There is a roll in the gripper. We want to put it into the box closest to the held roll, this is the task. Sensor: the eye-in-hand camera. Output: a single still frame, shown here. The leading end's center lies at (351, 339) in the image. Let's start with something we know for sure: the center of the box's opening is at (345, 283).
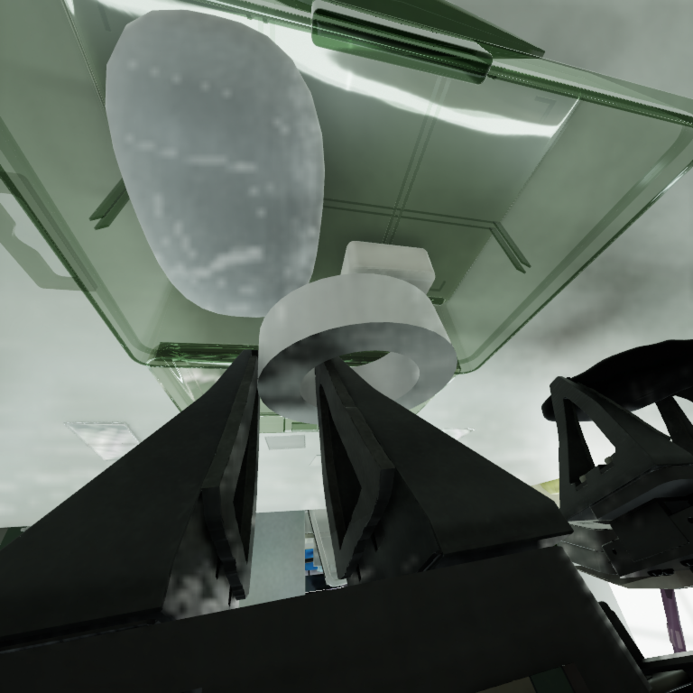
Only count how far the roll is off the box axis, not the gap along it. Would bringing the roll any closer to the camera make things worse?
No
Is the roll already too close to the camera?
No
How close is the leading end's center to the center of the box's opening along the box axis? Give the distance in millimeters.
5.2 mm
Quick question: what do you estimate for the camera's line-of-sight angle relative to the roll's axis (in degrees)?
51°
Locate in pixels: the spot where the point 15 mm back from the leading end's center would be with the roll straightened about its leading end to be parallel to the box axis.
(354, 372)
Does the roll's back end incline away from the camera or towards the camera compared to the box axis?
Towards
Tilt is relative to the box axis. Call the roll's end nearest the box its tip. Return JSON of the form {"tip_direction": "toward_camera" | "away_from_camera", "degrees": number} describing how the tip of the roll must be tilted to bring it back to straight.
{"tip_direction": "toward_camera", "degrees": 4}
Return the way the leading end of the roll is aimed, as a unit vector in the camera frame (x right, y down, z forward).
[-0.15, -0.77, 0.62]
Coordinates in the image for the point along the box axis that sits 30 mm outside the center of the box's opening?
(354, 360)
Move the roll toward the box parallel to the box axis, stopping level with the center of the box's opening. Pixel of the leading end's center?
(349, 328)
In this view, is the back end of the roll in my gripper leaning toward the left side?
No
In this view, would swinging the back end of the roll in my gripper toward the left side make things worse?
No
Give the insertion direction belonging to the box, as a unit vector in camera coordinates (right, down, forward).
[-0.08, -0.82, 0.56]
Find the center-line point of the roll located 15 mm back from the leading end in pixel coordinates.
(357, 371)
